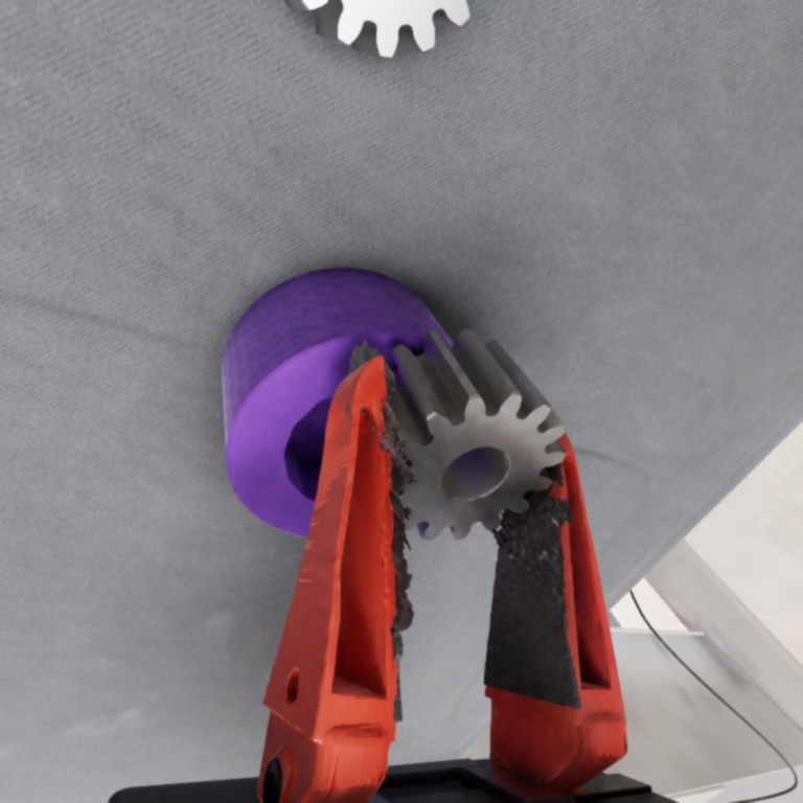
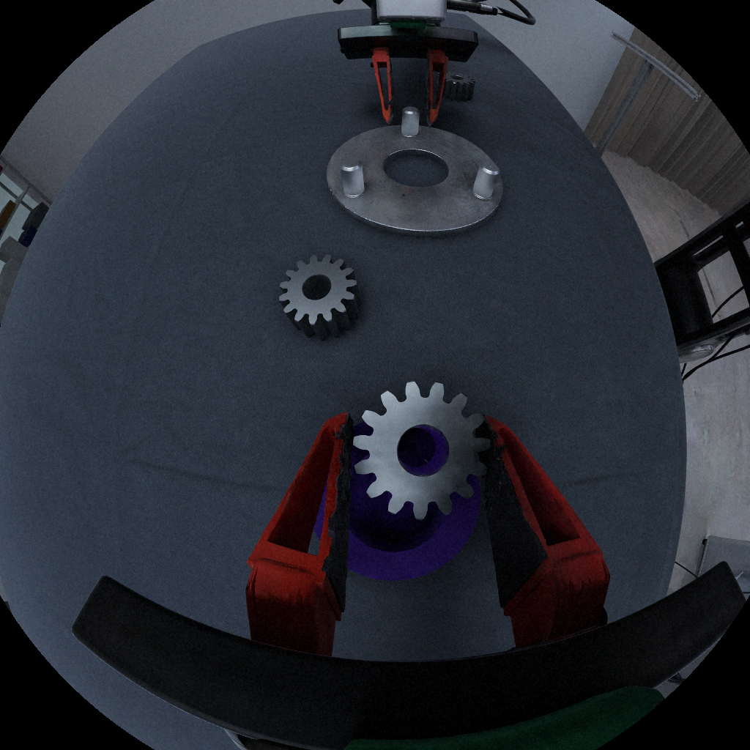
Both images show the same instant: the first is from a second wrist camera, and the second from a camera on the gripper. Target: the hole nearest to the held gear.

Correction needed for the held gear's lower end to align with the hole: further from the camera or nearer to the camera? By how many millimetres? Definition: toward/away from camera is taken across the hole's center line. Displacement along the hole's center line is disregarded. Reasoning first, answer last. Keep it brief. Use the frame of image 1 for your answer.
Image 1: leading end at (437, 403), hole at (365, 450)
Image 2: leading end at (415, 447), hole at (394, 503)
Let g be the gap along the axis, d the offset away from image 1's camera, and s the offset to the right in image 1
s ≈ 21.9 mm
In image 1 it looks -4.9 mm out along the axis: 0.69 g + 0.72 d - 0.08 s = -4.9
In image 2 it looks 10.6 mm across the axis (right is positive): 0.62 d + 0.78 s = 10.6
Solving: g = 6.3 mm, d = -10.5 mm
=> 10.5 mm further
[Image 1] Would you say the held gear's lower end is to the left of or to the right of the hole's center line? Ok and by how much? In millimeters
21.9 mm right
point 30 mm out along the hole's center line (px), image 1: (396, 537)
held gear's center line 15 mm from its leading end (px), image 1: (458, 442)
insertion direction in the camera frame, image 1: [-0.28, -0.58, 0.76]
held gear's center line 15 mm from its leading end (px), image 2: (419, 449)
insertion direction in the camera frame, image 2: [0.04, 0.21, 0.98]
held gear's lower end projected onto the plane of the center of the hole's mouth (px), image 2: (414, 446)
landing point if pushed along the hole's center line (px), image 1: (428, 389)
